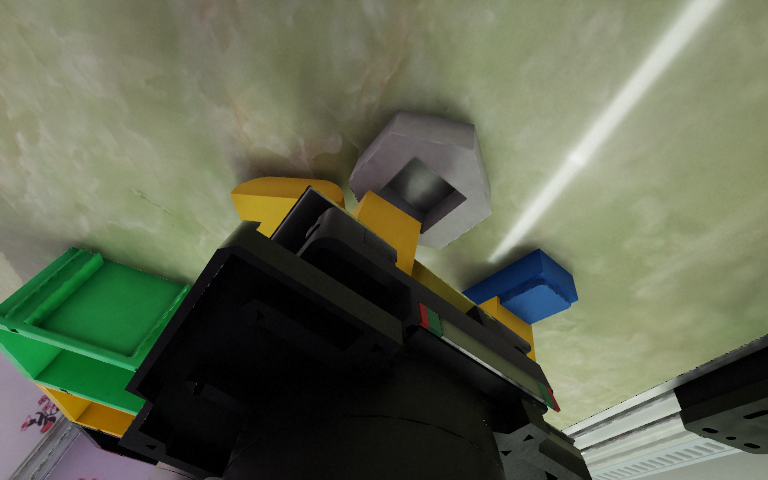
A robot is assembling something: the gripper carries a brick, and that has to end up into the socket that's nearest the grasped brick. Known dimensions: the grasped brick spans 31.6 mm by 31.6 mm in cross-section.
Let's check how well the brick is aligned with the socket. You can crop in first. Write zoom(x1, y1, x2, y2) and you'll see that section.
zoom(200, 50, 460, 310)
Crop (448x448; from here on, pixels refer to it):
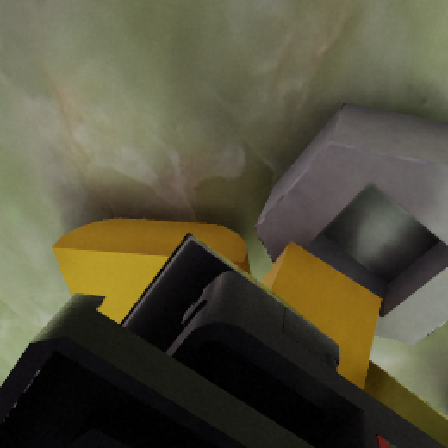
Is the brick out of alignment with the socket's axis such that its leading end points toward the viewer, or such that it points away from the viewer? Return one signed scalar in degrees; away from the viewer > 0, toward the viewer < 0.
0
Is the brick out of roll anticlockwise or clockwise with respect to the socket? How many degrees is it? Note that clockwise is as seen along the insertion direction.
anticlockwise, 5°
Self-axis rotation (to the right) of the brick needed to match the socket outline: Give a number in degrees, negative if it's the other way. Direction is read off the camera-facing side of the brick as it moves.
5
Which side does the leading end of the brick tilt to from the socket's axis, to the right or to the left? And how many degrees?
0°
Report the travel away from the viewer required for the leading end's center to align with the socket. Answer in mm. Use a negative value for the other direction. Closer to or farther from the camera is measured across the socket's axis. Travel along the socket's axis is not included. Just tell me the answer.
-21.2
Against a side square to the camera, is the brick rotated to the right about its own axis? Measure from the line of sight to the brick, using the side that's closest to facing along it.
yes
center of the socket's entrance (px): (376, 255)
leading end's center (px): (309, 302)
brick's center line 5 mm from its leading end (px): (306, 312)
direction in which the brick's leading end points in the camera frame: [0.20, -0.66, 0.72]
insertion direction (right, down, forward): [0.19, -0.67, 0.72]
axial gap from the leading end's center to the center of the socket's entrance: 2.6 mm
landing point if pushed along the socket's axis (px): (311, 296)
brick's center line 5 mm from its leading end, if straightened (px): (306, 312)
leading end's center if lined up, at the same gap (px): (375, 261)
